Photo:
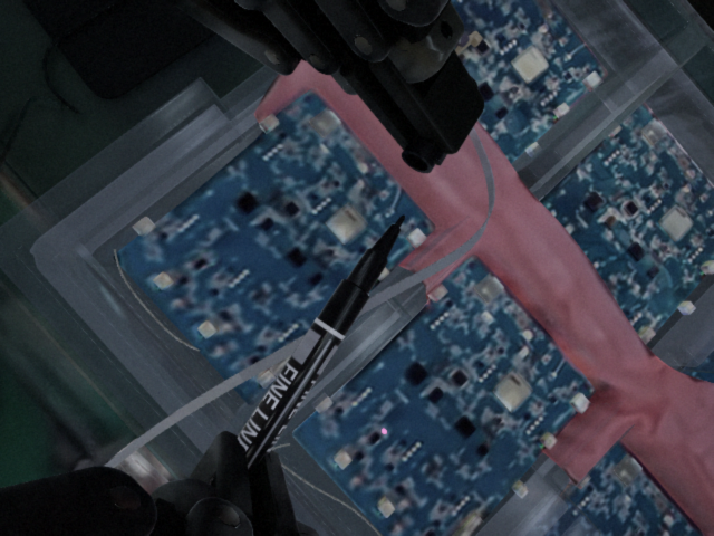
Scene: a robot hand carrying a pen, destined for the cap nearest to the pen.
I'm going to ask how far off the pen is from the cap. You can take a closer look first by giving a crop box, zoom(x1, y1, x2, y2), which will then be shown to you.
zoom(340, 140, 510, 310)
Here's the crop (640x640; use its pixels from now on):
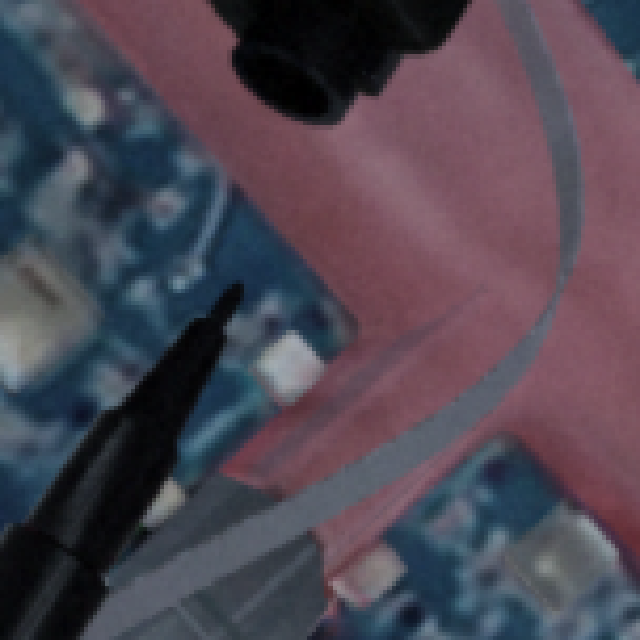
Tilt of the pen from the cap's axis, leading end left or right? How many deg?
1° right
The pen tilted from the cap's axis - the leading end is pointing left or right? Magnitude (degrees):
1° right
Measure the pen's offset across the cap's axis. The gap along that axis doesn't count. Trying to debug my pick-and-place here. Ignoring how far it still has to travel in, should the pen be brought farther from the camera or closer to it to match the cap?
Farther
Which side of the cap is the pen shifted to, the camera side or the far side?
The camera side, 2.1 mm.
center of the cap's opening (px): (287, 84)
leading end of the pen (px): (241, 284)
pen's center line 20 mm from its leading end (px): (105, 488)
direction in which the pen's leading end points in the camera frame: [0.55, -0.82, 0.14]
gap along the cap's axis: 17.5 mm
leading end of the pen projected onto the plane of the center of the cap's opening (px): (352, 112)
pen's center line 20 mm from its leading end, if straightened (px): (108, 489)
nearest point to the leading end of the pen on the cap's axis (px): (176, 252)
